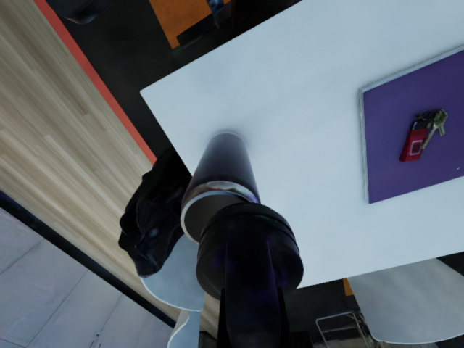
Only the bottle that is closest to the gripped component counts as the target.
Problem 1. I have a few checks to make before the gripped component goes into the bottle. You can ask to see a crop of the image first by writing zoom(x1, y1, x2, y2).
zoom(130, 88, 390, 348)
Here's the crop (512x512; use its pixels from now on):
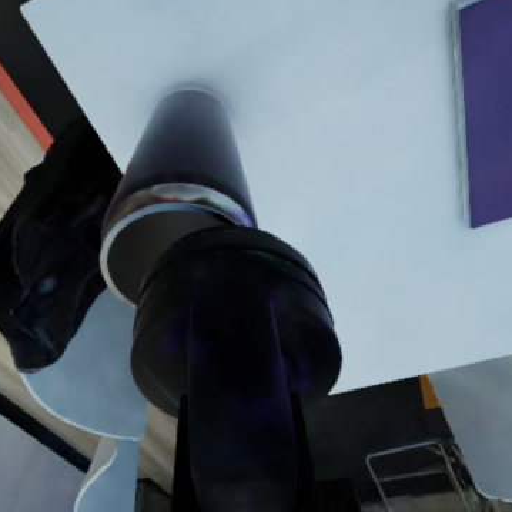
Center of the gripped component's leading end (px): [228, 287]
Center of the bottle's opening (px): [178, 268]
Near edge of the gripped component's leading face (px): [231, 225]
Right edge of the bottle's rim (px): [249, 268]
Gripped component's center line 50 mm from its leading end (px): [238, 412]
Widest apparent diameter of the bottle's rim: 142 px
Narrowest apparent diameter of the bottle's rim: 106 px
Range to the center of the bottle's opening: 16.3 cm
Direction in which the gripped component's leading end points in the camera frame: [0.01, -0.44, 0.90]
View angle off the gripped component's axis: 47 degrees
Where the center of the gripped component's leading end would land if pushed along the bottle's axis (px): [226, 266]
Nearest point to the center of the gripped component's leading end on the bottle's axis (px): [176, 290]
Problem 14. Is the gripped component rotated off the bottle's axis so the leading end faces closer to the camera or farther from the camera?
Farther
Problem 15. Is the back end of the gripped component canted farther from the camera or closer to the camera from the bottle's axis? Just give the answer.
Closer
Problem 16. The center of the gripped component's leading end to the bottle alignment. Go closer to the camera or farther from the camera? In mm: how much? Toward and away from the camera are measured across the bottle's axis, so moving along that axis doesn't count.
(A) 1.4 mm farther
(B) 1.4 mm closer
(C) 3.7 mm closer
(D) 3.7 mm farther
A
